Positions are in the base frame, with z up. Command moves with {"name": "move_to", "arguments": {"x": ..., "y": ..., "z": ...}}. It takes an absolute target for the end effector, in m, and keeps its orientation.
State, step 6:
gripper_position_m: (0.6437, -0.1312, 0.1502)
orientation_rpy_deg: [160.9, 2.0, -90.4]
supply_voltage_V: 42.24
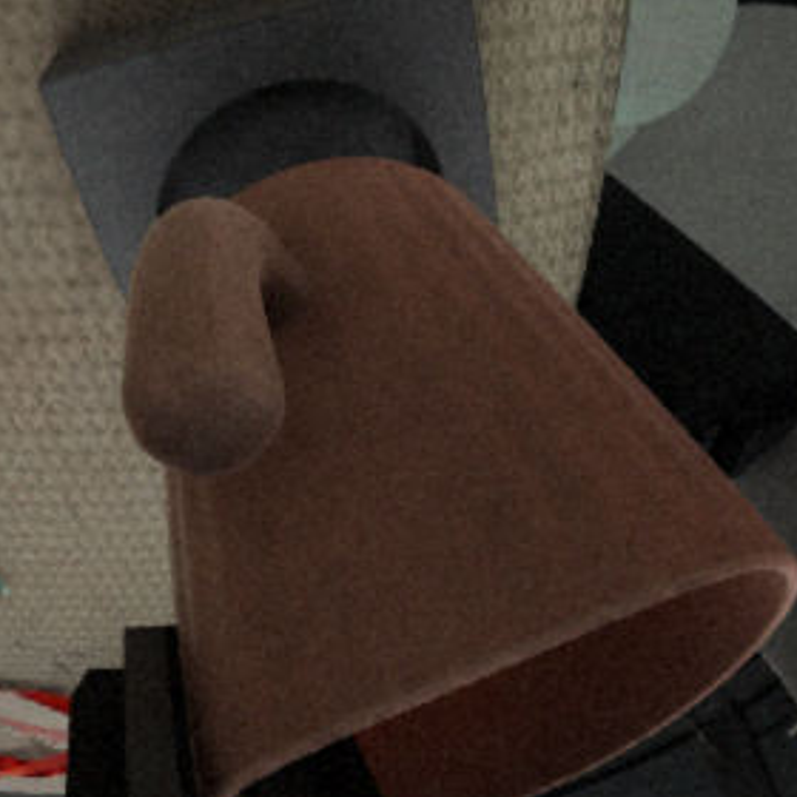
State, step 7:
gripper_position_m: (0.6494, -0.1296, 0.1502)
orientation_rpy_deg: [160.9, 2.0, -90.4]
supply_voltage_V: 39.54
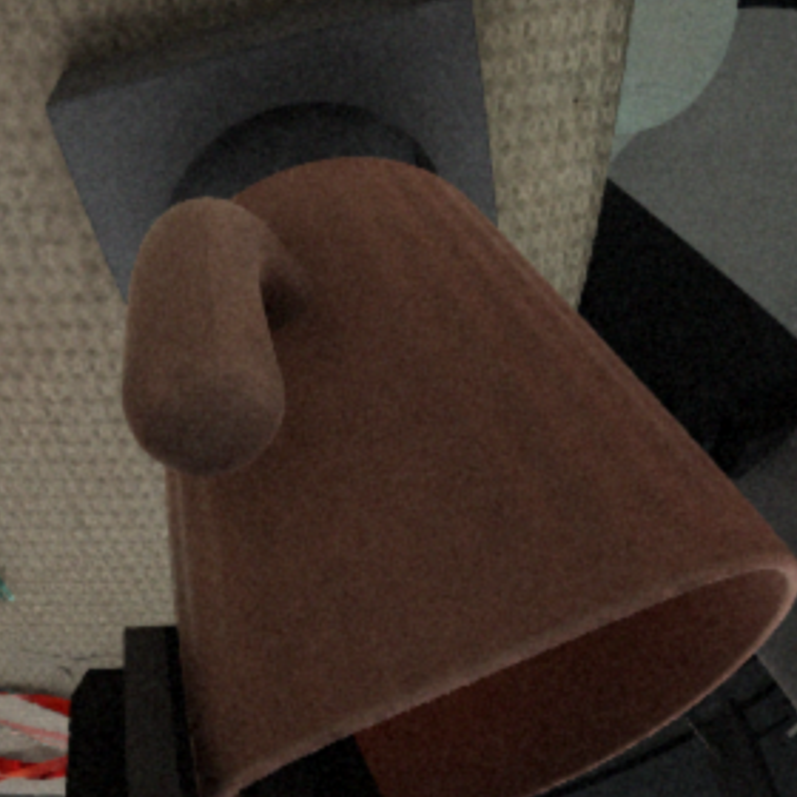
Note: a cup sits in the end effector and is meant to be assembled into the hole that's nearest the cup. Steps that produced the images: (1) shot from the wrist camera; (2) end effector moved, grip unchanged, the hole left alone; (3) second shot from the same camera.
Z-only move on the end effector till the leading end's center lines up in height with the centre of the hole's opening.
{"name": "move_to", "arguments": {"x": 0.6494, "y": -0.1296, "z": 0.1112}}
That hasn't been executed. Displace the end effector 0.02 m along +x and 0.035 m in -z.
{"name": "move_to", "arguments": {"x": 0.6694, "y": -0.1296, "z": 0.1152}}
